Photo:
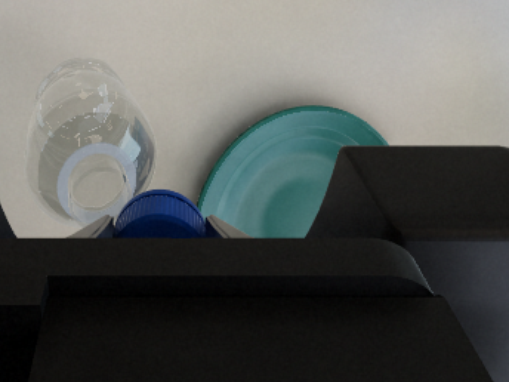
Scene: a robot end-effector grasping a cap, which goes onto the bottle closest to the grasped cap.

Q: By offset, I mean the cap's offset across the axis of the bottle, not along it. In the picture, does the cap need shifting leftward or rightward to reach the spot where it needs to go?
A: It needs shifting leftward.
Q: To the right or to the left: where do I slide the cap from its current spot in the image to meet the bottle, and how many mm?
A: To the left, 15.7 mm
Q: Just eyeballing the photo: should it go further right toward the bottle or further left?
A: It should go further left.
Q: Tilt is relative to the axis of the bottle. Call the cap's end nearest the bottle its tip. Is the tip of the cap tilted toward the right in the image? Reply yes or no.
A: yes
